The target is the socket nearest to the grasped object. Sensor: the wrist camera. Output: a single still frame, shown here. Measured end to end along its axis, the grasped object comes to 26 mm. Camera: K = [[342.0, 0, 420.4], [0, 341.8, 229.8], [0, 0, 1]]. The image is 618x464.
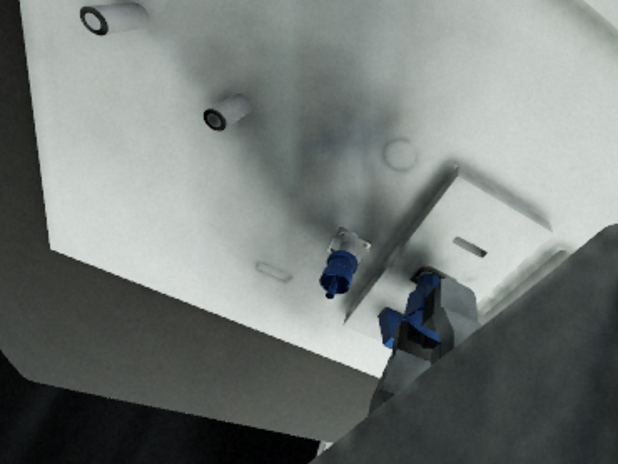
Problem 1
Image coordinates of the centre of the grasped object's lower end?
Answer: [435, 284]

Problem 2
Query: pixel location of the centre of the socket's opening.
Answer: [436, 281]

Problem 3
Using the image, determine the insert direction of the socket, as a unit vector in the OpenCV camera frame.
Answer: [0.08, -0.60, 0.80]

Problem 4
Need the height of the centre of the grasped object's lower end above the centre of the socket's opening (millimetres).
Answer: 2.2

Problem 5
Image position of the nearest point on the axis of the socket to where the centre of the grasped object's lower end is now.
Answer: [435, 284]

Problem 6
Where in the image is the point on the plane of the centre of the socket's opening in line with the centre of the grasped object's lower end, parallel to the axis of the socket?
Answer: [436, 281]

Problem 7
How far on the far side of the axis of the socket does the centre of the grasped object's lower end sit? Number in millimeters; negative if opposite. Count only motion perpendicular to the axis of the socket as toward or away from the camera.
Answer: -0.1

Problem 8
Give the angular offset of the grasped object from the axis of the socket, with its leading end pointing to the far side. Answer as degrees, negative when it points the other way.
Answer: 0.6

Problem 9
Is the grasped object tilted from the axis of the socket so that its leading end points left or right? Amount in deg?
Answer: 3.2° right

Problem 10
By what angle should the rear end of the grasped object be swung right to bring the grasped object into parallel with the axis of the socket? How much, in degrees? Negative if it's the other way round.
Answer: 3.2
